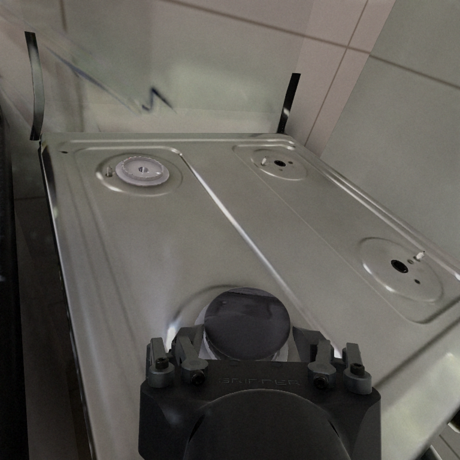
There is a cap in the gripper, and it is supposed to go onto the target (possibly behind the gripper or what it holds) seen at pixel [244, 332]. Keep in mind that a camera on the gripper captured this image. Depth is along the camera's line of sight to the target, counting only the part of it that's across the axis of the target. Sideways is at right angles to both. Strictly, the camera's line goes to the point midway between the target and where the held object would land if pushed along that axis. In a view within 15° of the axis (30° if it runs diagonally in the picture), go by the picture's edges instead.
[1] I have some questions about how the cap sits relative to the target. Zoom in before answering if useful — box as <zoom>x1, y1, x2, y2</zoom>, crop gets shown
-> <zoom>200, 260, 350, 410</zoom>
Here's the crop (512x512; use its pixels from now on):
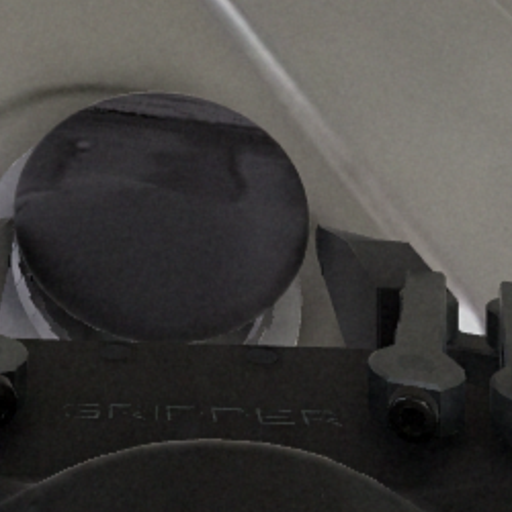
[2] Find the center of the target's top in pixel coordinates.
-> (150, 245)
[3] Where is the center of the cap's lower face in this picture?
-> (160, 208)
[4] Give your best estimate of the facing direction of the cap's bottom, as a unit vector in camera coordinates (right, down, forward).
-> [0.01, 0.85, 0.52]
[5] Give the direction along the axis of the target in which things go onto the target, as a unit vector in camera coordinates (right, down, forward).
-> [-0.23, 0.74, 0.63]
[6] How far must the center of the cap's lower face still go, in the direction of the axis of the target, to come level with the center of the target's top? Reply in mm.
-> 10.9 mm
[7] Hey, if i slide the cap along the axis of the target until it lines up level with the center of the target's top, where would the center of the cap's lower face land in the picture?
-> (148, 231)
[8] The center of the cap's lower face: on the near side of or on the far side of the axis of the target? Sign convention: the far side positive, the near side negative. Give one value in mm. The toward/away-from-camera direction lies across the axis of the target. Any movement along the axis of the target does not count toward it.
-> 3.1
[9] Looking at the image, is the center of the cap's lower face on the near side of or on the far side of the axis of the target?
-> Far side
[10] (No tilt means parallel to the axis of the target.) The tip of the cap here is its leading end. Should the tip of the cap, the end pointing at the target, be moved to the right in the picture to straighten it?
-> No
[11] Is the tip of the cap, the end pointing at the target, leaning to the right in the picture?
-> Yes
